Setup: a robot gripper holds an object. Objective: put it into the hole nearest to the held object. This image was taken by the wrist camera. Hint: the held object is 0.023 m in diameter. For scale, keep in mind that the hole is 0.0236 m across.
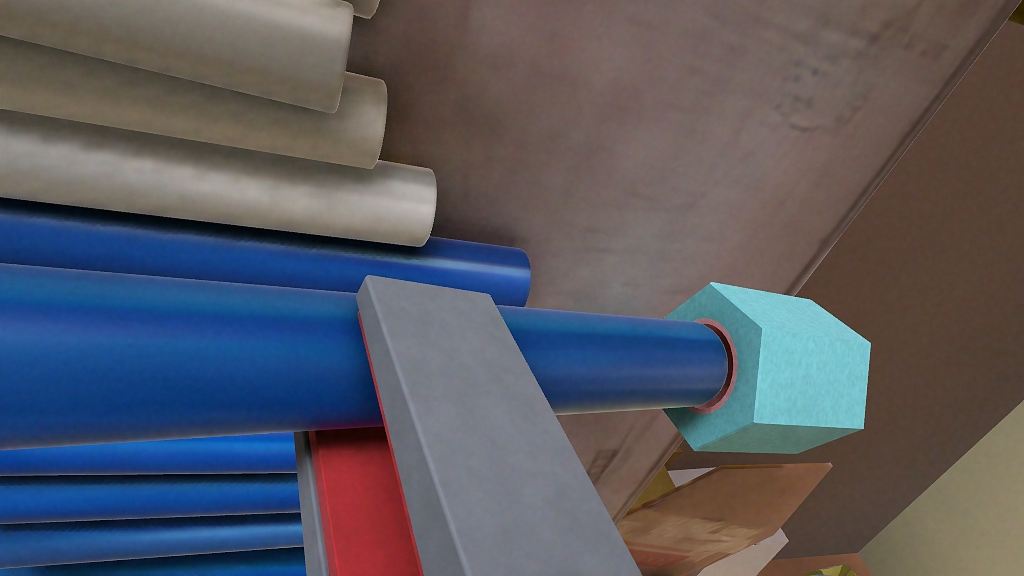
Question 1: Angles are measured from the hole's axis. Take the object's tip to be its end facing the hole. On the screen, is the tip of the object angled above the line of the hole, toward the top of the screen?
Yes

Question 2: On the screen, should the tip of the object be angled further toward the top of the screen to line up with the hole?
No

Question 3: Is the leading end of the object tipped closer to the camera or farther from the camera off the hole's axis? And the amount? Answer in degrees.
14 degrees farther

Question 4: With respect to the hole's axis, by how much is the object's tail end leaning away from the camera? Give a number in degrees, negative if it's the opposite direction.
-14

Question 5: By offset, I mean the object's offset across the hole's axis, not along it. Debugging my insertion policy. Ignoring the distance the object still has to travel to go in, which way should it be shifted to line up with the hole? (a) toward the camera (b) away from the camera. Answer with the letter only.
b

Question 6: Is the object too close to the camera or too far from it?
Too close
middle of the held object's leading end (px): (691, 363)
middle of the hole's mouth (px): (701, 365)
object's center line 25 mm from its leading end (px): (631, 362)
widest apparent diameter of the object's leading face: 85 px
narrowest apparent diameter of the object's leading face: 72 px
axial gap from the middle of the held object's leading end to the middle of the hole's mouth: 5.1 mm
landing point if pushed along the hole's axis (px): (705, 365)
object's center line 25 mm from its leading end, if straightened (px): (615, 355)
